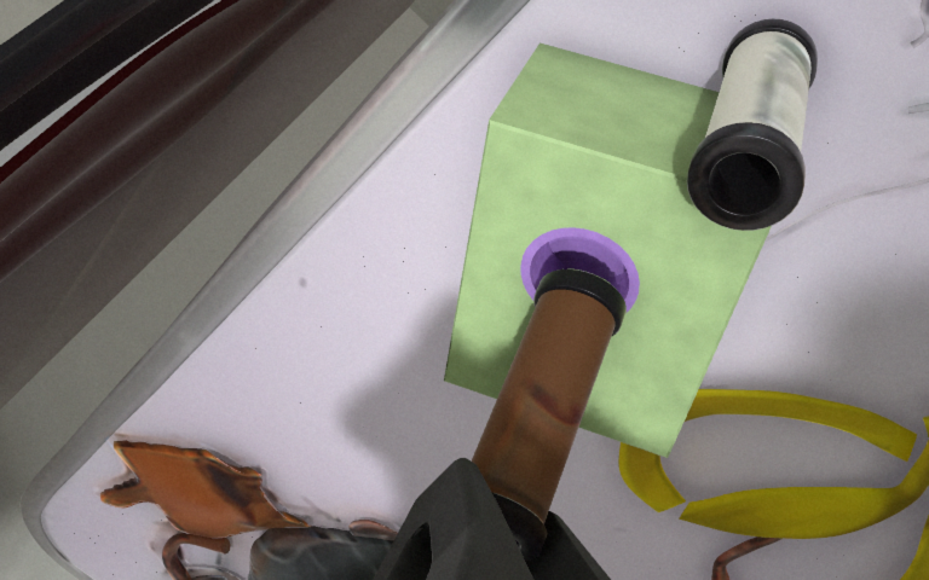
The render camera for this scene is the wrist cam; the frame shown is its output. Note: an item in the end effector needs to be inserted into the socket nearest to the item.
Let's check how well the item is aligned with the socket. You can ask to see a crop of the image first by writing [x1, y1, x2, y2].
[400, 170, 770, 540]
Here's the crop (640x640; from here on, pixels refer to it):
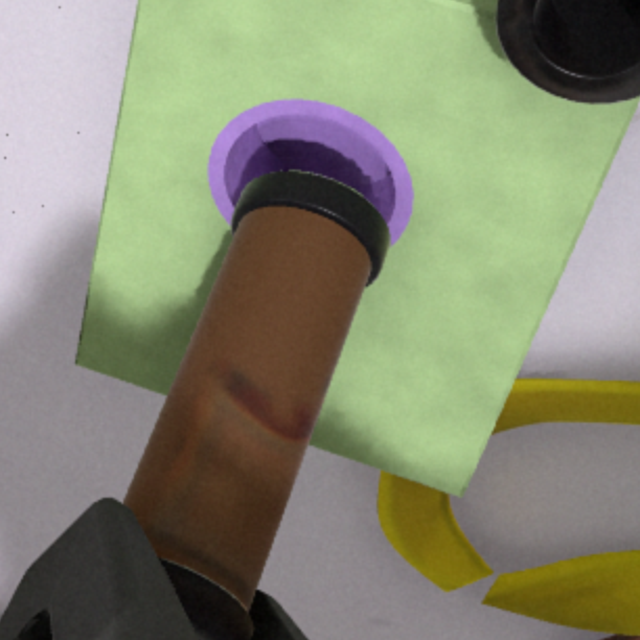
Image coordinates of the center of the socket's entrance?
[308, 187]
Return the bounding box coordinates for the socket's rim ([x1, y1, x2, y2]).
[224, 114, 395, 255]
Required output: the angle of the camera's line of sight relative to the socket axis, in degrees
38
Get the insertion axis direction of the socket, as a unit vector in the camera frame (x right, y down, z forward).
[0.32, -0.59, 0.74]
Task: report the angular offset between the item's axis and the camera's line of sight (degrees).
56
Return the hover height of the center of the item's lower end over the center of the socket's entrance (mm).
5.3
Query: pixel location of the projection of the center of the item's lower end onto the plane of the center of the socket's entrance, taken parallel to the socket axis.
[325, 192]
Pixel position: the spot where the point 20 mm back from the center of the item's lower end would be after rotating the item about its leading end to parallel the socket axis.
[275, 326]
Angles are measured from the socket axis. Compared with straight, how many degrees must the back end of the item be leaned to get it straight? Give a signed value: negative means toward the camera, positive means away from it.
-17°
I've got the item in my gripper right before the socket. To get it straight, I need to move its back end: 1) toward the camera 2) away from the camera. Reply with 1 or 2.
1
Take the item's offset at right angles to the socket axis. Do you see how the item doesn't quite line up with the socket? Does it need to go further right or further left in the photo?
It needs to go further left.
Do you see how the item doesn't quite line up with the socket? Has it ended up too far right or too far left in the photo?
It's ended up too far right.
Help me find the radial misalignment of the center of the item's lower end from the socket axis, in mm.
2.2
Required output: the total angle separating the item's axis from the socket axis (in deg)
17
